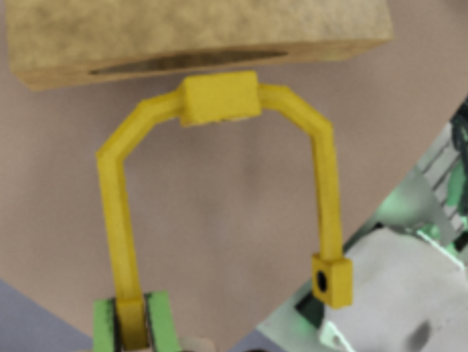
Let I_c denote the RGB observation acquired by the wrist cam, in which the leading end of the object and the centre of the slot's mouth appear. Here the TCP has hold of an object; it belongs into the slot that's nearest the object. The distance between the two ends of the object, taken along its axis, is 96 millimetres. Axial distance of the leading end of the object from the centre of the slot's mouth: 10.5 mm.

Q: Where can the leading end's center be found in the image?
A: (213, 78)
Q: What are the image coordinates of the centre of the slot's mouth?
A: (192, 61)
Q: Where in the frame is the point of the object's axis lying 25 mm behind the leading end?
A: (222, 145)
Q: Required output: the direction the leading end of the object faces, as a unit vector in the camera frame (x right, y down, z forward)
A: [-0.13, -0.99, -0.04]
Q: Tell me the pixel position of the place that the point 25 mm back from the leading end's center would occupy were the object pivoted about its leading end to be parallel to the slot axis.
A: (223, 145)
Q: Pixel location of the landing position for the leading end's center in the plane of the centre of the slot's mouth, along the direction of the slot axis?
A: (209, 52)
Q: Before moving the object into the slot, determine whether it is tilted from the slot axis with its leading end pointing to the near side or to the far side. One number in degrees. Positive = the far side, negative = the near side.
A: -1
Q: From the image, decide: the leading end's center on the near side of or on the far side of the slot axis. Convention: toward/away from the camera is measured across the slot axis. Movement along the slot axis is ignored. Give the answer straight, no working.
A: near side
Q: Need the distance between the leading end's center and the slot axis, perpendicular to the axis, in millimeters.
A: 14 mm
